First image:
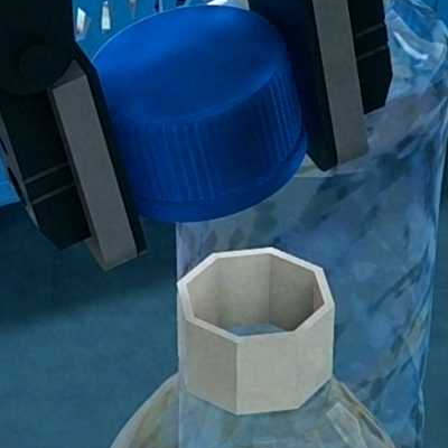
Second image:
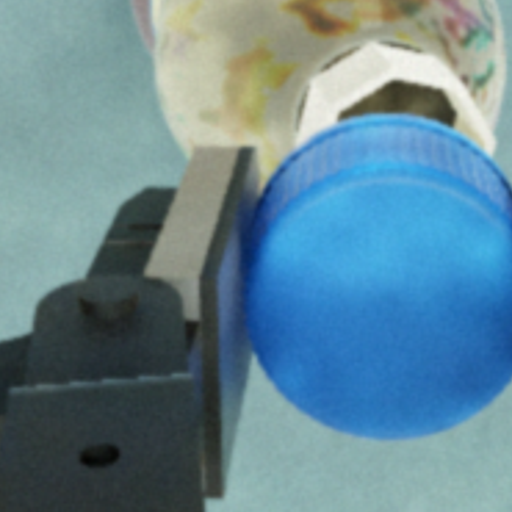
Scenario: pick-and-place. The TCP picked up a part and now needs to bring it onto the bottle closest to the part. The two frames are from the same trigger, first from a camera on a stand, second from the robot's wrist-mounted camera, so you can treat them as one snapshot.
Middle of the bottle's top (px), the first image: (254, 293)
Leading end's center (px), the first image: (205, 156)
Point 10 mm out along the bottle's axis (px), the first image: (255, 242)
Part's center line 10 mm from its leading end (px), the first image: (192, 103)
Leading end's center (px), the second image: (387, 244)
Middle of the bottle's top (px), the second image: (404, 158)
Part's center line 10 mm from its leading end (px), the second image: (389, 279)
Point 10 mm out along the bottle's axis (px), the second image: (421, 182)
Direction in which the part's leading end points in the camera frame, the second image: [0.00, -0.20, 0.98]
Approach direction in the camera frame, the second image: [-0.19, -0.20, 0.96]
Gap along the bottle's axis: 28.8 mm
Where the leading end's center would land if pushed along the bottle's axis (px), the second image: (341, 165)
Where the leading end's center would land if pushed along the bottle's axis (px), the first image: (206, 308)
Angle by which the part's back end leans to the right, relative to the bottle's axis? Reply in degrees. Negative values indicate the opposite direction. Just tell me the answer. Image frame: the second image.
-11
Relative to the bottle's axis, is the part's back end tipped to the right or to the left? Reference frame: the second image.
Left
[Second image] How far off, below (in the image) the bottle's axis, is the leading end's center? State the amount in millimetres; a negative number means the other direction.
0.4
